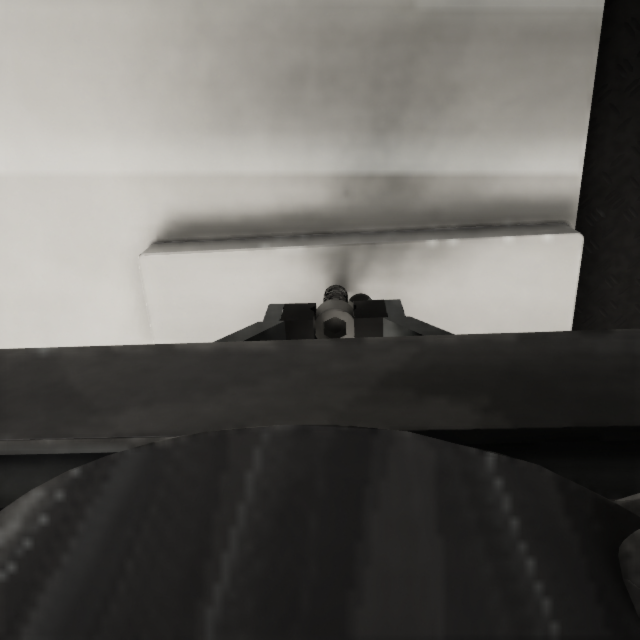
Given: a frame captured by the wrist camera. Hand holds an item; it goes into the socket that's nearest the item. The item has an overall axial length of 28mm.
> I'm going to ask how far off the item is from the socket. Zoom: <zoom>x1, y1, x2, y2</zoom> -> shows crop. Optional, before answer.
<zoom>270, 240, 400, 370</zoom>
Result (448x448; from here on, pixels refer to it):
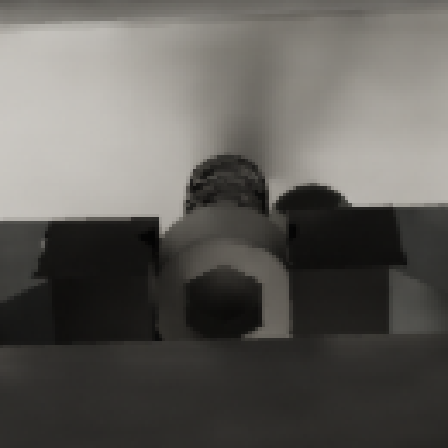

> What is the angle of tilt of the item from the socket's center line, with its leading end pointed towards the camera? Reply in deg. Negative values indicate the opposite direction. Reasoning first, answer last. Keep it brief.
If it were straight, the item would be seen about 20° from end-on
It's seen about 20° from end-on
Its rear end leans 20 - 20 = 0°
Answer: 0

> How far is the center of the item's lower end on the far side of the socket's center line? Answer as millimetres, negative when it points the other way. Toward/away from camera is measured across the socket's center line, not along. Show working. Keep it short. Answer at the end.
Leading end at [226, 191], socket at [311, 226]
Gap along the axis ≈ 2.1 mm
Pushed straight in, it lands at [226, 184]
Its miss has a component of 49.0 px towards the camera
Scale that way ≈ 9.2 px/mm
Offset = 49.0 / 9.2 = 5.3 mm
Answer: -5.3
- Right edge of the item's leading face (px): [268, 188]
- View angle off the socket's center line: 21 degrees
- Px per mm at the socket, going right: 9.8
